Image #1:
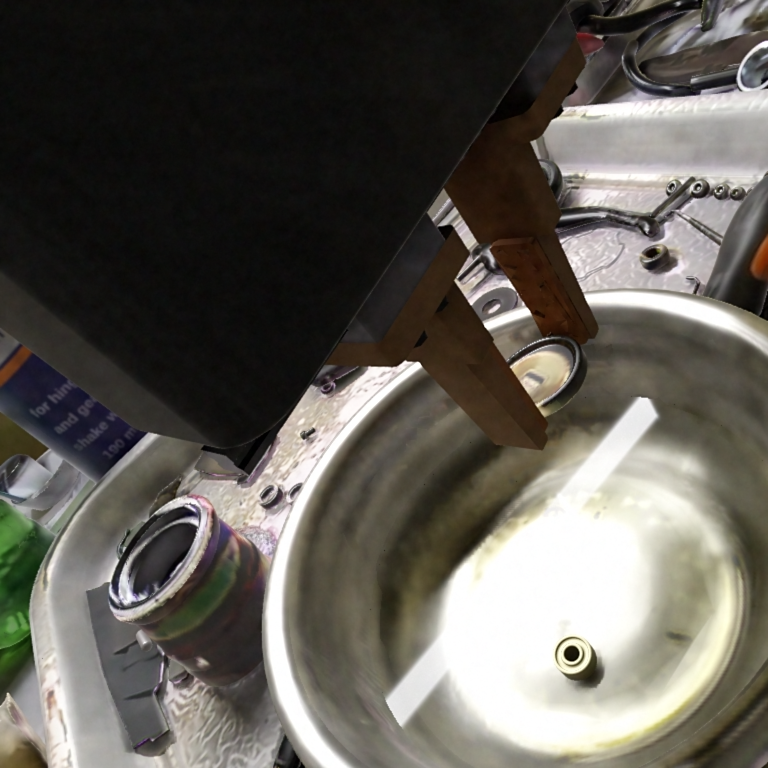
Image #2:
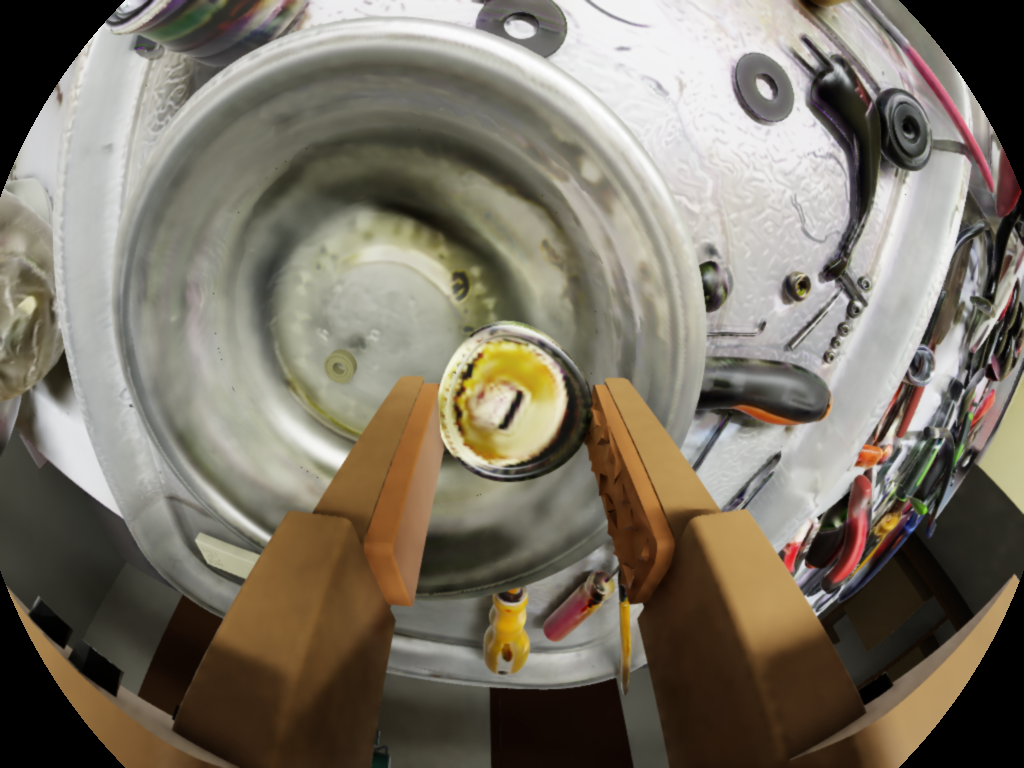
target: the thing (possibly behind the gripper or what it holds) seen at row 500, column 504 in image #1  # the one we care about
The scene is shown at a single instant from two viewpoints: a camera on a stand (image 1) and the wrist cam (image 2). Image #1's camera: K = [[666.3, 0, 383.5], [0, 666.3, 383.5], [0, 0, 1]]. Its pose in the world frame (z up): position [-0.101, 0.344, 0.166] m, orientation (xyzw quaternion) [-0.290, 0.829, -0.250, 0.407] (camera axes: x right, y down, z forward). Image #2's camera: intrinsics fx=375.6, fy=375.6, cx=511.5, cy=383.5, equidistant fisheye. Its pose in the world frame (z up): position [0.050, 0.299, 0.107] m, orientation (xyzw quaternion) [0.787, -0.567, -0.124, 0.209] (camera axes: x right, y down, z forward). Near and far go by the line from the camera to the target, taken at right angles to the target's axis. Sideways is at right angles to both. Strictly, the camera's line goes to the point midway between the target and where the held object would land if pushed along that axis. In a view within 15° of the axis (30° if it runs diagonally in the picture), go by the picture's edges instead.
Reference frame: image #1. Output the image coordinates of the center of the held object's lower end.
x=538, y=385
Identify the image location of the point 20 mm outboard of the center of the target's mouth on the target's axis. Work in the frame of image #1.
x=465, y=449
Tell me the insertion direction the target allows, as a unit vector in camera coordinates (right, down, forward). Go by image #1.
[0.53, 0.65, 0.54]
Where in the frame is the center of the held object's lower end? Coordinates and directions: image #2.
x=509, y=400
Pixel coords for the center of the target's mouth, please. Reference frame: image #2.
x=344, y=409
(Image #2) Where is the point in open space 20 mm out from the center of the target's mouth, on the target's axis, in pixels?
x=304, y=477
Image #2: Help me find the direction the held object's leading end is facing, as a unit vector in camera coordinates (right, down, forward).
[-0.02, -0.34, 0.94]
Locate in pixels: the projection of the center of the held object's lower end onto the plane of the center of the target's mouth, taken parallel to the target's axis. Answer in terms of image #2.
x=509, y=390
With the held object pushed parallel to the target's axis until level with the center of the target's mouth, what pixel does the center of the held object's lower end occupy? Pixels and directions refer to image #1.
x=543, y=394
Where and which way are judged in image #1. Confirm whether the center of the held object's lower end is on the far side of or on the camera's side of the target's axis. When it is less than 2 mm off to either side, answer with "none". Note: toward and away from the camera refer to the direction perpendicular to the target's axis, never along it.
Far side
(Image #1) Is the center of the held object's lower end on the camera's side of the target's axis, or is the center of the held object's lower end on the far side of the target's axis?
Far side
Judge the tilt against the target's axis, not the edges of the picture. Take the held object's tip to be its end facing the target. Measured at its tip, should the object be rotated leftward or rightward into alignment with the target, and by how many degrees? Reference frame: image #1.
Leftward, 6°
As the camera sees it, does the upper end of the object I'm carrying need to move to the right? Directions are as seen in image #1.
Yes
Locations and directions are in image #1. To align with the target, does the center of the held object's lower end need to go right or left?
Left
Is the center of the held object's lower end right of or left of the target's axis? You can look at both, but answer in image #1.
Right
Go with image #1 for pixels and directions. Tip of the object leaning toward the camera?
Yes
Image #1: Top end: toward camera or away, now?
away
